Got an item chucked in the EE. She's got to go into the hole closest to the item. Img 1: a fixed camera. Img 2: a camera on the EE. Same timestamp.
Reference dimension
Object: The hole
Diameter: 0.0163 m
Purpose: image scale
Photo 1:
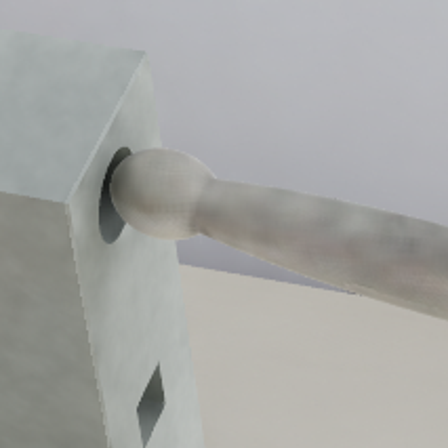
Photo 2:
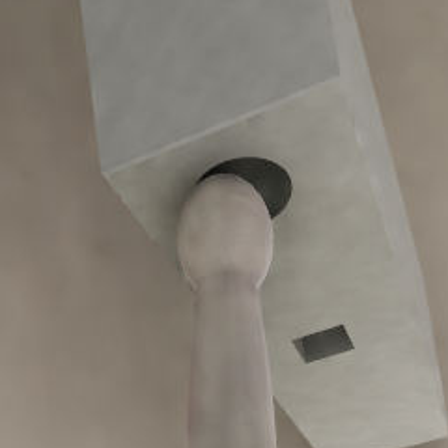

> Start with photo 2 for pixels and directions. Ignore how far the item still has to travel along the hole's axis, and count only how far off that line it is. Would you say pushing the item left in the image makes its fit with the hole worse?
Yes
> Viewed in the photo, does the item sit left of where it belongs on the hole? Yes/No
Yes
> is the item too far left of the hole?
yes
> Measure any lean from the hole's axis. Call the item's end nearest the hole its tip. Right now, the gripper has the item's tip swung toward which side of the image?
Right
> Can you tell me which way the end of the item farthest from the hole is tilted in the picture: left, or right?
Left
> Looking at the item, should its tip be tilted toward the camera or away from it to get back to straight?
away
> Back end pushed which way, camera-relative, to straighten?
Toward the camera.
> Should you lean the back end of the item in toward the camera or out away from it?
toward
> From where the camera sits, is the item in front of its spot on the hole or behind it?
in front
